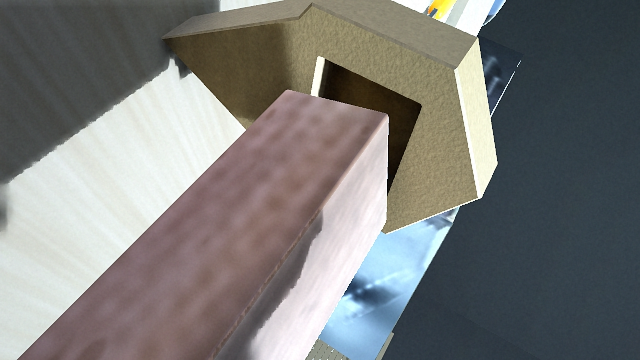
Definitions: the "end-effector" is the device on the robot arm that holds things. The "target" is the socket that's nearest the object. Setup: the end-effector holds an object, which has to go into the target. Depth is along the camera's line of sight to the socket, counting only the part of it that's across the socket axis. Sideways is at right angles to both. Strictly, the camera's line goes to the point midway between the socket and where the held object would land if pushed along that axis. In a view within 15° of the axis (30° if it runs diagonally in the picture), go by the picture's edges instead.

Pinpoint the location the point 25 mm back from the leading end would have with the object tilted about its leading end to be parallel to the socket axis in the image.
[294, 214]

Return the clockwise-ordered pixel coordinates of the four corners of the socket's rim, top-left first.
[317, 55], [422, 104], [384, 204], [299, 159]

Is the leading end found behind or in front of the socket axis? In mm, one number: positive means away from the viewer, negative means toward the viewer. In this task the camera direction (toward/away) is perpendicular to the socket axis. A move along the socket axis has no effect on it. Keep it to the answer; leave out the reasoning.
4.6

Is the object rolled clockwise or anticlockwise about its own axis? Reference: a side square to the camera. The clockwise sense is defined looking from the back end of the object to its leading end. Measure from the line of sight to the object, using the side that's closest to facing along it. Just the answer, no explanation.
anticlockwise

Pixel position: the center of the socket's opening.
[353, 135]

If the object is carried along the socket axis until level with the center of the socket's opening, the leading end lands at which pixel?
[348, 145]

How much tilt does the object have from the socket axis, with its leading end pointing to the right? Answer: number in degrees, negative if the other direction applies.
-1

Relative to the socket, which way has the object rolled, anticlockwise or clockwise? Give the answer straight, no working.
anticlockwise

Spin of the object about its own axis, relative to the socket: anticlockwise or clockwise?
anticlockwise

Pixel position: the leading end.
[339, 157]
